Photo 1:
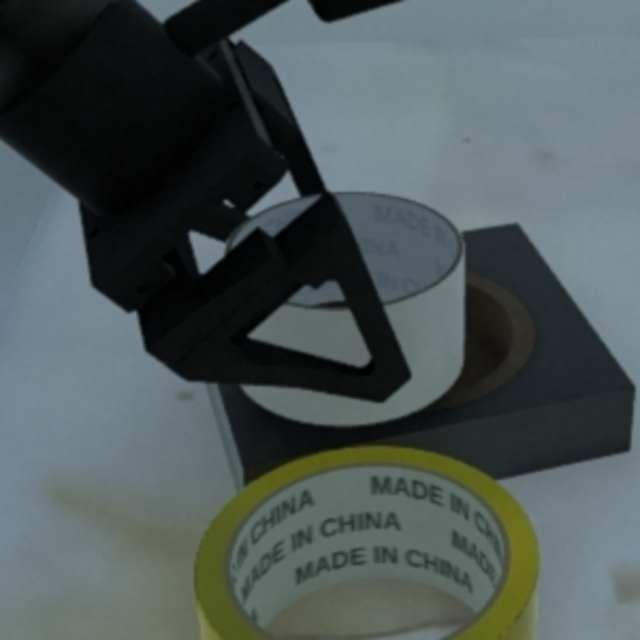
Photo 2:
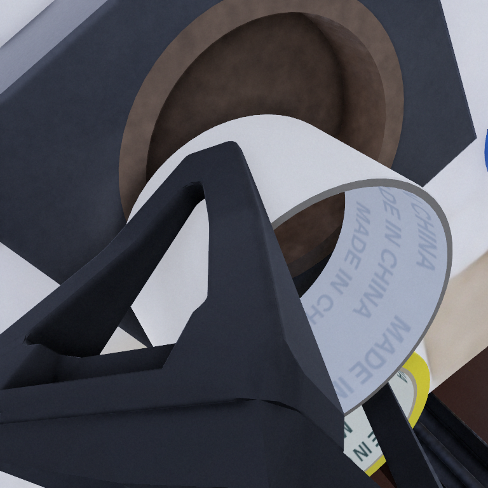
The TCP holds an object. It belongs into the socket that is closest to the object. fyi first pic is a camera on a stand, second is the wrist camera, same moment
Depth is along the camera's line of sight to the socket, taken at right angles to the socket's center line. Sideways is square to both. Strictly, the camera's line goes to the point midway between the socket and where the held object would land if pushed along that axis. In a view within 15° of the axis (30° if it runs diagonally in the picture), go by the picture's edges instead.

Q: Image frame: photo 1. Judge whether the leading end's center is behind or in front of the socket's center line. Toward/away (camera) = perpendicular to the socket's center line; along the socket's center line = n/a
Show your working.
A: Photo 1: leading end at [350, 356], socket at [402, 332]
Photo 2: leading end at [246, 241], socket at [277, 159]
Let g be the gap along the axis, d the offset away from photo 1's camera, and s the offset to the right in photo 1
s ≈ -19.3 mm
In photo 1 it looks -8.3 mm out along the axis: 0.82 g + 0.57 d + 0.01 s = -8.3
In photo 2 it looks 6.9 mm out along the axis: 0.64 g - 0.67 d + 0.39 s = 6.9
Solving: g = 3.1 mm, d = -18.6 mm
Answer: in front

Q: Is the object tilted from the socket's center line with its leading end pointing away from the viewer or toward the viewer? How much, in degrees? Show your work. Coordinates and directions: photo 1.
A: If it were straight, the object would be seen about 55° from end-on
It's seen about 55° from end-on
Its back end leans 55 - 55 = 0°
Answer: 0 degrees

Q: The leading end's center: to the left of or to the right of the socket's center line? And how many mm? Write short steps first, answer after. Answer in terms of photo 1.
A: Leading end at [350, 356], socket at [402, 332]
Gap along the axis ≈ 3.0 mm
Pushed straight in, it lands at [350, 363]
Its miss has a component of 53.5 px to the left
Scale that way ≈ 2.77 px/mm
Offset = 53.5 / 2.77 = 19.3 mm
Answer: left, 19.3 mm
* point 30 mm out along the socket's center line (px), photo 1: [401, 262]
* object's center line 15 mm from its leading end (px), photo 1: [348, 321]
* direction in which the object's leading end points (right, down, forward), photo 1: [-0.03, 0.85, 0.52]
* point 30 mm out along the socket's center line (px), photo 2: [337, 202]
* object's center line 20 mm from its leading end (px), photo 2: [279, 274]
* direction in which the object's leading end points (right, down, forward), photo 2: [-0.47, -0.48, 0.74]
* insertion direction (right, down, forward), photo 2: [-0.47, -0.49, 0.73]
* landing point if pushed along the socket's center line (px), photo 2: [241, 236]

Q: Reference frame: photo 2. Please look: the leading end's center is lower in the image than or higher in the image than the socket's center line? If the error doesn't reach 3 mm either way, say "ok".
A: lower
